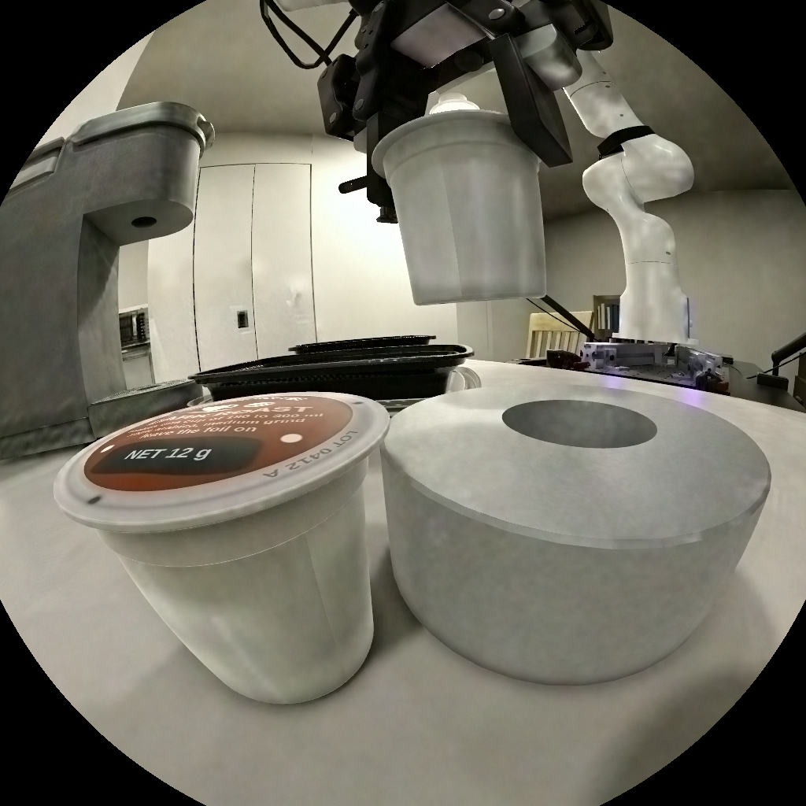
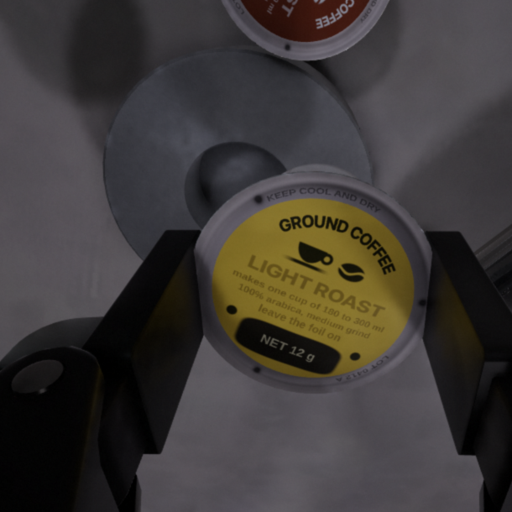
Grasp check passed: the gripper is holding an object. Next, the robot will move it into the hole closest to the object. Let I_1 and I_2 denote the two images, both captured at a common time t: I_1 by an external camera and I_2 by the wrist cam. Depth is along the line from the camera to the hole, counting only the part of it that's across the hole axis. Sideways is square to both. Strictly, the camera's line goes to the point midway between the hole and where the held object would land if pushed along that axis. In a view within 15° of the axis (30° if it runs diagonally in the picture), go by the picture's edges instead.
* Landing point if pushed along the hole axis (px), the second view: [317, 191]
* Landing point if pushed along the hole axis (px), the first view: [483, 404]
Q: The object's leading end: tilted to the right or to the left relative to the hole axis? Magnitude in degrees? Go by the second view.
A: 2° right
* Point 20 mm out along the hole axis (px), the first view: [583, 336]
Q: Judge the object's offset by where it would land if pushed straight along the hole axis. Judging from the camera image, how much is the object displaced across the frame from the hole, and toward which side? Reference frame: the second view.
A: 26.7 mm toward the right
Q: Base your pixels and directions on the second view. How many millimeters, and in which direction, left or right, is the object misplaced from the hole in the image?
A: 26.7 mm, right
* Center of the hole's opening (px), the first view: [580, 418]
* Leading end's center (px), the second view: [317, 224]
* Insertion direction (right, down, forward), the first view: [0.06, 0.97, 0.23]
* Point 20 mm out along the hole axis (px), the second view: [229, 219]
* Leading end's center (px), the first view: [480, 300]
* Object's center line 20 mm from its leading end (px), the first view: [472, 231]
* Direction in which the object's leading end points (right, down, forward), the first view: [0.12, 0.95, 0.29]
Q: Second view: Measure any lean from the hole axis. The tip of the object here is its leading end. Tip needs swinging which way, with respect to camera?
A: Toward the camera.
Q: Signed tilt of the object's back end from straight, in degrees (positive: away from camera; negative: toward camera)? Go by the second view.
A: -5°
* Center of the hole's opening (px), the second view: [240, 197]
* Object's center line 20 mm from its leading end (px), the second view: [315, 249]
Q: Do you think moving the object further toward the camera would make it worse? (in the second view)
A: Yes
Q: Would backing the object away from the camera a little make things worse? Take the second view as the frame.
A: No
